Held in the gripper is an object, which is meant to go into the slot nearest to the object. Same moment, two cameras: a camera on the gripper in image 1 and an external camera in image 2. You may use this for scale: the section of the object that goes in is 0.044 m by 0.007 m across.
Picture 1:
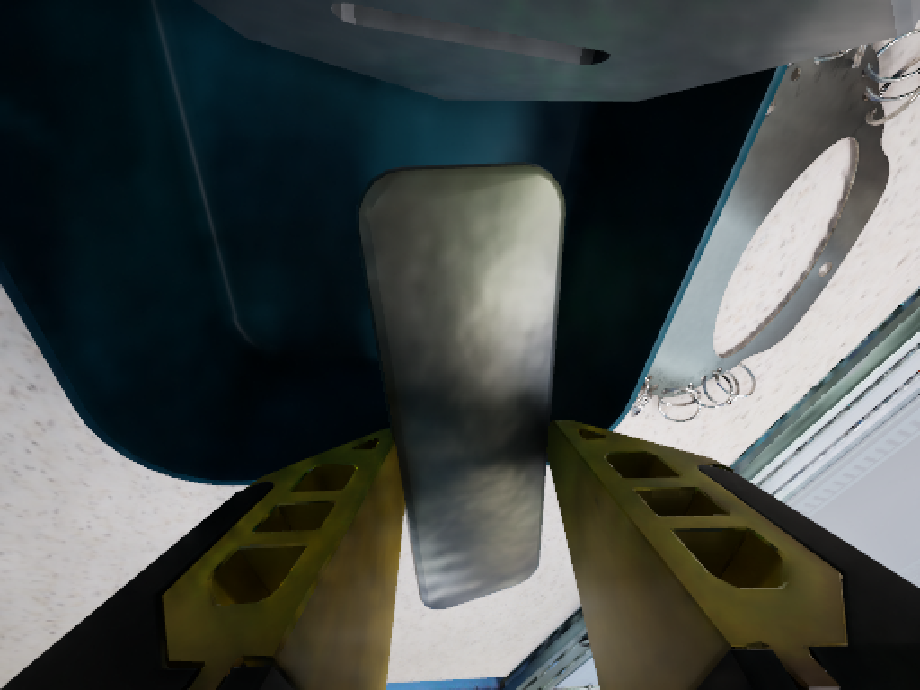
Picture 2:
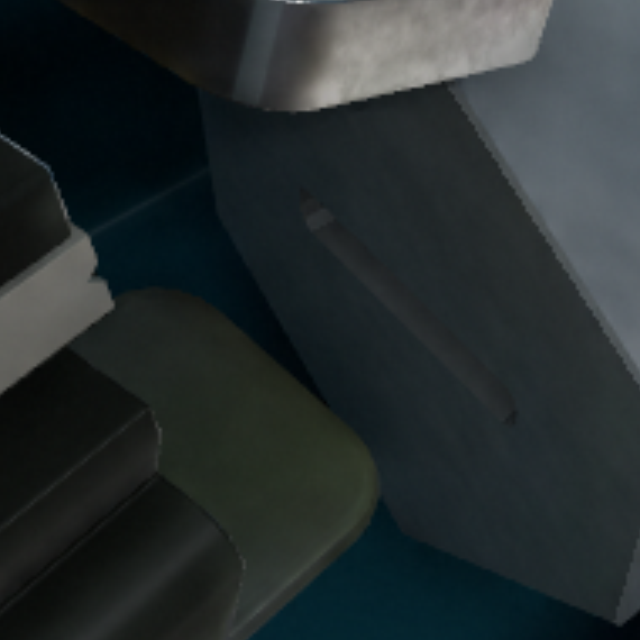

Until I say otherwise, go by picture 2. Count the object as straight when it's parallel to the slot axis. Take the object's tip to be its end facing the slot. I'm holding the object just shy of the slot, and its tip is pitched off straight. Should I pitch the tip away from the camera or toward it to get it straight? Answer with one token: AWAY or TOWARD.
TOWARD
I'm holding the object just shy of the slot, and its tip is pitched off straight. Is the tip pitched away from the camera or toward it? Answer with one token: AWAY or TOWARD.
AWAY
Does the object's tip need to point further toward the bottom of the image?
Yes
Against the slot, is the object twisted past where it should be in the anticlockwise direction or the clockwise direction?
clockwise
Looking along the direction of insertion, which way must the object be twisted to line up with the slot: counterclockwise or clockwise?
counterclockwise
